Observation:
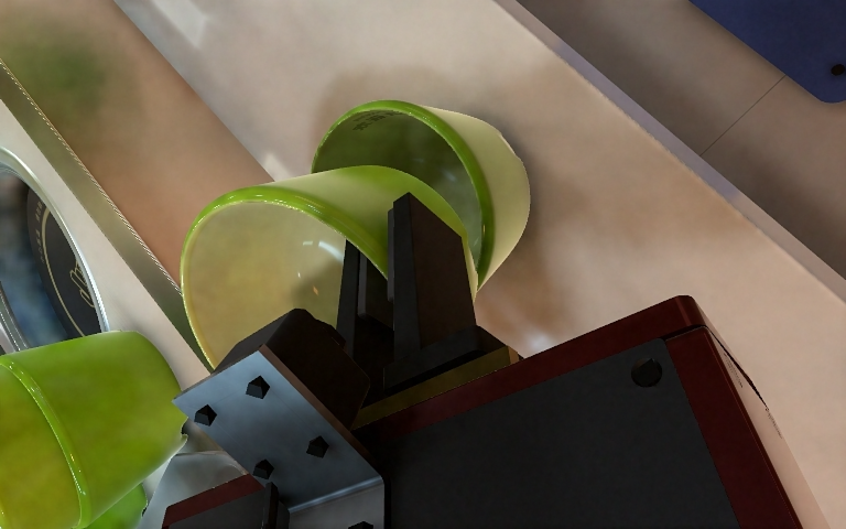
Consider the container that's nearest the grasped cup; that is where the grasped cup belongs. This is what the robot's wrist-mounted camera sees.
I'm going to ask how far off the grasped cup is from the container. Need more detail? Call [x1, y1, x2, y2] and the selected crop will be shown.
[260, 0, 760, 500]
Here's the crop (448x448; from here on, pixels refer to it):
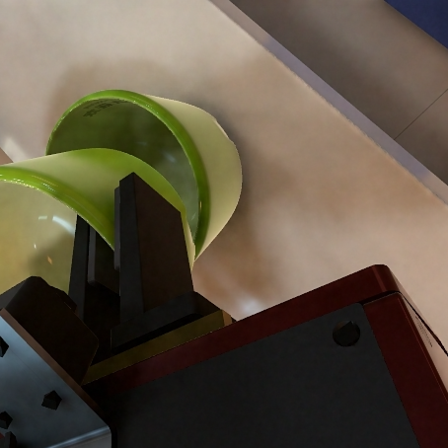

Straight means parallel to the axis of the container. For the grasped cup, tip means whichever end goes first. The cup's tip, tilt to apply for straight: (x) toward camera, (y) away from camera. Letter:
x

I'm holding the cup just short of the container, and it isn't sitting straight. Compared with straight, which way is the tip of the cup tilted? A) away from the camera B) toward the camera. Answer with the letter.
A

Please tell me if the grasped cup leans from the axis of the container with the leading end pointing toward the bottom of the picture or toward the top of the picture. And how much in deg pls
9.9 degrees up

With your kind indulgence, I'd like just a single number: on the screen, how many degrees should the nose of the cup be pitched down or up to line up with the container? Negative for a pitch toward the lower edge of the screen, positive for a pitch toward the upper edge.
-9.9°

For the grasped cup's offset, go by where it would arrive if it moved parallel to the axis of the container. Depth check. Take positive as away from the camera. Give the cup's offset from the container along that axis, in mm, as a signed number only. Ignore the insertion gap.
-2
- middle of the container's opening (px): (113, 197)
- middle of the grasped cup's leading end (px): (113, 233)
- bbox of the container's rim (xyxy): [45, 99, 197, 286]
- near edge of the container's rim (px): (190, 163)
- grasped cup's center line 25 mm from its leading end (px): (88, 254)
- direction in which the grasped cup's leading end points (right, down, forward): [0.42, -0.42, 0.81]
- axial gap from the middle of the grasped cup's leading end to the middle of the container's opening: 13 mm
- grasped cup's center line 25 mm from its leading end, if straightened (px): (81, 247)
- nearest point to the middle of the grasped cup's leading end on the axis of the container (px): (98, 202)
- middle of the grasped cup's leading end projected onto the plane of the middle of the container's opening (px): (128, 226)
